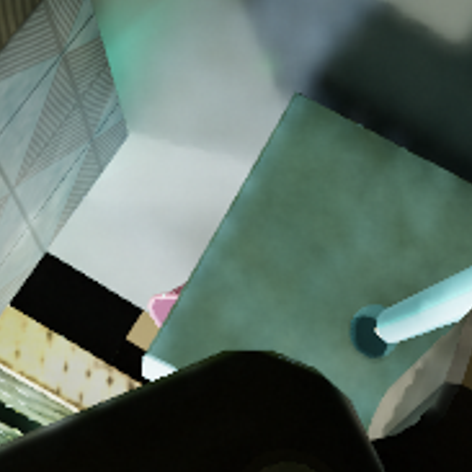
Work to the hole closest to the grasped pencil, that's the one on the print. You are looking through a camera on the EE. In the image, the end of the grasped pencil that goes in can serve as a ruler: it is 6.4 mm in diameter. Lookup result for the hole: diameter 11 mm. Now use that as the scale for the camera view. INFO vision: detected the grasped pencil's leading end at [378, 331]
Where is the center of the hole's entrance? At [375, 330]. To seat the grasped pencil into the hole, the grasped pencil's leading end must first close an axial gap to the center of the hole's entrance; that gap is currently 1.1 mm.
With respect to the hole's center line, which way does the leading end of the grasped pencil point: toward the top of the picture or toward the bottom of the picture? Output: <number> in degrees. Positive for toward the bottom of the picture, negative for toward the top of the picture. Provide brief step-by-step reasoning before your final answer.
Leading end at [378, 331]
50 mm back along its center line: [439, 305]
If it were straight, that would be at [436, 282]
The difference has a component of 22.2 px toward the bottom of the picture
At about 5.85 px/mm, that's 22.2 / 5.85 = 3.8 mm
Its back end leans asin(3.8 / 50) = 4° that way, so its leading end points toward the top of the picture
Final answer: -4
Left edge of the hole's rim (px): [349, 329]
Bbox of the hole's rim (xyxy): [349, 304, 400, 357]
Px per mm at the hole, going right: 4.6
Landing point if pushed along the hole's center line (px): [377, 332]
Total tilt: 4 degrees
